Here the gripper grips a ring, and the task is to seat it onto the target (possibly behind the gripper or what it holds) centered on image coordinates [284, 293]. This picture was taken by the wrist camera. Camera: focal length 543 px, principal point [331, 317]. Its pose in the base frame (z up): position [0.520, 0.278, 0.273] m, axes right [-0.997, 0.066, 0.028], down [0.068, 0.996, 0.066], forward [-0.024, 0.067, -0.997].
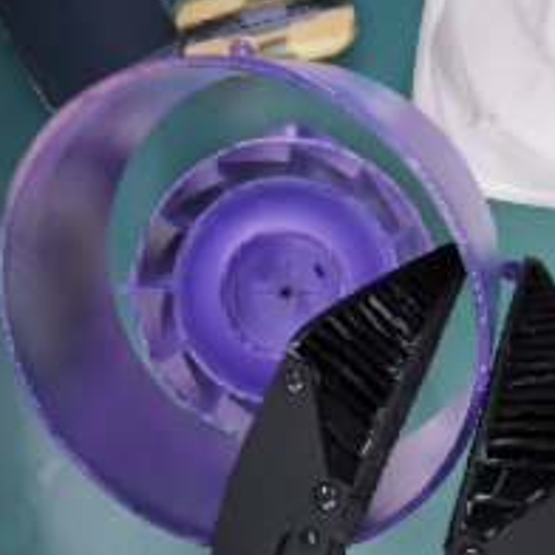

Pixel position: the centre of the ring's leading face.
[285, 286]

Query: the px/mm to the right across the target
2.6

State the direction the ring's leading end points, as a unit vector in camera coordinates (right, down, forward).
[0.23, -0.31, 0.92]

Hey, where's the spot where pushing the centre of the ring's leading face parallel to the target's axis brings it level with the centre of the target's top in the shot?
[291, 285]

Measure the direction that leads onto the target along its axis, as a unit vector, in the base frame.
[0.00, 0.00, -1.00]

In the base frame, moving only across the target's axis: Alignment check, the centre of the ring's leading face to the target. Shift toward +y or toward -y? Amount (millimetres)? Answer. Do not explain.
+y, 2.9 mm

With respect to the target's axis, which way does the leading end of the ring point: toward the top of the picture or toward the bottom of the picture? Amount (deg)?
Up, 15°

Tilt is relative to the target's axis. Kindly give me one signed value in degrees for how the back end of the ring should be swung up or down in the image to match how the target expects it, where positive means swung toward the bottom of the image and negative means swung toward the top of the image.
-15°

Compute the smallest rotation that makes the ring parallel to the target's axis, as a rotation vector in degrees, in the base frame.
[14, -16, 0]

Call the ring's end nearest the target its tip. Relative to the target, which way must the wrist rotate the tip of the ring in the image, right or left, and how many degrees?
Left, 15 degrees

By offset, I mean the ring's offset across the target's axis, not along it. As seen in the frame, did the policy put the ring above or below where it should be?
Above

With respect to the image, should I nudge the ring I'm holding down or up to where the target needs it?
down

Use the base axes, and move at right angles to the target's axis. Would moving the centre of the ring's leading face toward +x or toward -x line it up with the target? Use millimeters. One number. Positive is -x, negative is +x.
-2.8
